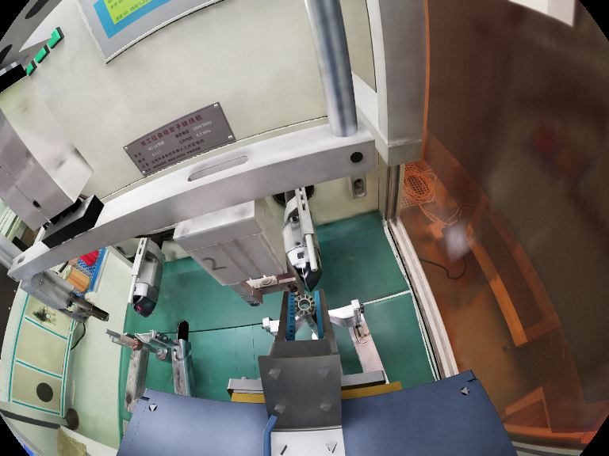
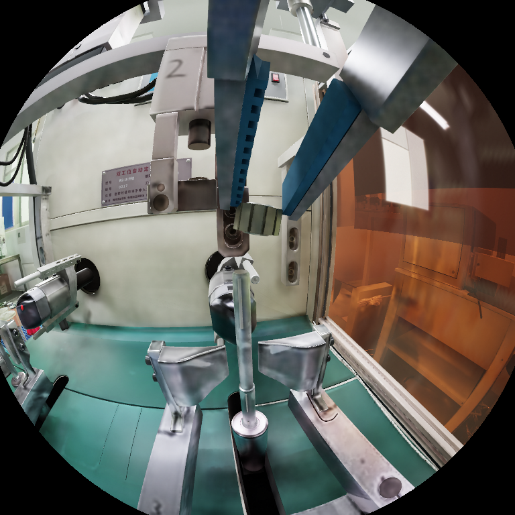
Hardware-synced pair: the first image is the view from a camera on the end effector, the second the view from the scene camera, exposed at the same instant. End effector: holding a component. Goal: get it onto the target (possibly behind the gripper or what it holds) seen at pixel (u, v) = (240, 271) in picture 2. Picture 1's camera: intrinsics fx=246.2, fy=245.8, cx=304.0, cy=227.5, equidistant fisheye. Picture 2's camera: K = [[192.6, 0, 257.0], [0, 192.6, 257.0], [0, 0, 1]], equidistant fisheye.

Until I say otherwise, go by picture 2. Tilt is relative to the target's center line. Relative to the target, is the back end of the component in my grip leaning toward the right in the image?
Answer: Yes
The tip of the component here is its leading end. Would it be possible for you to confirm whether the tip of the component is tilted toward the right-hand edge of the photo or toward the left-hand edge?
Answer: It is tilted toward the left-hand edge.
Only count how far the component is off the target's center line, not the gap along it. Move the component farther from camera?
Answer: Yes
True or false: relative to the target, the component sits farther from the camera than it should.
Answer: False
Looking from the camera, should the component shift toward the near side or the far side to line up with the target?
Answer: Far side
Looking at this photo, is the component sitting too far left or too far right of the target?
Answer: It's sitting too far right.
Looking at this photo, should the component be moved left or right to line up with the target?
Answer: It should be moved left.
